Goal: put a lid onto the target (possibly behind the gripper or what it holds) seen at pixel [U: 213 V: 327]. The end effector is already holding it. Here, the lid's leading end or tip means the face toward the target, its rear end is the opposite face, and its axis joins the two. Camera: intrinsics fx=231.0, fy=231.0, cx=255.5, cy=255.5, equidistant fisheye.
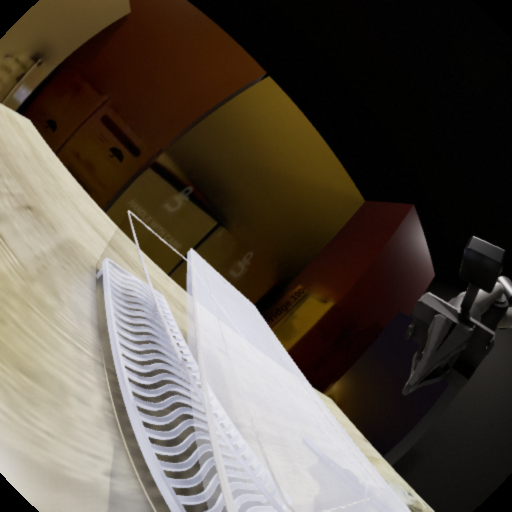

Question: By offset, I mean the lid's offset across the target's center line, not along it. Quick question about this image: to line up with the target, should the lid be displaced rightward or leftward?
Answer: It should be displaced leftward.
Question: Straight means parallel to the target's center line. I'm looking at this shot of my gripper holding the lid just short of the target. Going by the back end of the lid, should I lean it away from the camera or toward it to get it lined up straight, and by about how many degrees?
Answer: Away from the camera, 1.6°
